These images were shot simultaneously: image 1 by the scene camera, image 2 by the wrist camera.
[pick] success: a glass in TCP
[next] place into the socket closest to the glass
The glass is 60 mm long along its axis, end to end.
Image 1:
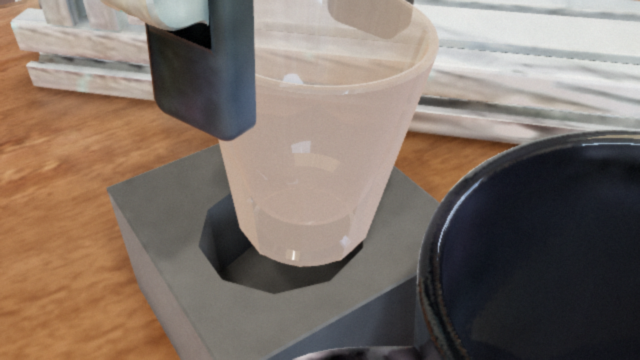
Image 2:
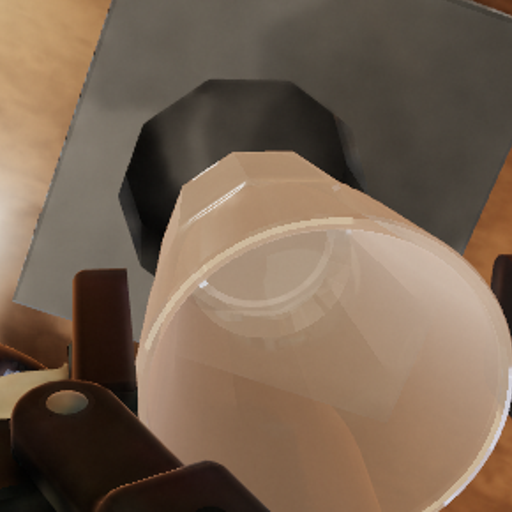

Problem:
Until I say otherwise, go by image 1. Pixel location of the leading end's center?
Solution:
[303, 222]

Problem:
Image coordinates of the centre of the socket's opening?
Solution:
[282, 228]

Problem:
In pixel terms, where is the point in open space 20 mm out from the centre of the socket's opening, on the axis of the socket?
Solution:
[277, 174]

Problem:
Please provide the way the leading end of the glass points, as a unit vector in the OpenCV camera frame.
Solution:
[-0.07, 0.77, 0.64]

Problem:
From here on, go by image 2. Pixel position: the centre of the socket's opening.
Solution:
[244, 198]

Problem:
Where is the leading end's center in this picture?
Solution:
[257, 236]

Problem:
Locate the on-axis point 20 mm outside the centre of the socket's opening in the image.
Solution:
[253, 230]

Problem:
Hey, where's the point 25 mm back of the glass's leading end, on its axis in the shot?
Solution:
[280, 291]

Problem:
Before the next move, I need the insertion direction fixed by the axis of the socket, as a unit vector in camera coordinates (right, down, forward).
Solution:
[0.02, -0.27, 0.96]

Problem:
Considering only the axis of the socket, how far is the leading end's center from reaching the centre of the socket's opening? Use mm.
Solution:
4 mm

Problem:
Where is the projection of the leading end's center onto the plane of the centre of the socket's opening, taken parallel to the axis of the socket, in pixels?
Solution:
[255, 229]

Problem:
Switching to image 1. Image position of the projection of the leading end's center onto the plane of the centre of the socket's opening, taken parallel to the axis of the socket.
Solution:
[304, 232]

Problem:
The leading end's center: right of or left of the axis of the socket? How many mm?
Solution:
6 mm right

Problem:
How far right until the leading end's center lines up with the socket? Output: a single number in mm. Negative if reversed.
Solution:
-6

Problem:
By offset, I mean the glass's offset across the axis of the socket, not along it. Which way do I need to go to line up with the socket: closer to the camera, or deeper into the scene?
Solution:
Deeper into the scene.

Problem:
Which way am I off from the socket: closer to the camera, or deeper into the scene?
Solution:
Closer to the camera.

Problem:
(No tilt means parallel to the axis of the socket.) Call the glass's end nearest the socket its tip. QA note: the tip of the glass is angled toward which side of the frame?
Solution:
Left

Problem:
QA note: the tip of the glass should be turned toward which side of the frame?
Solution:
Right
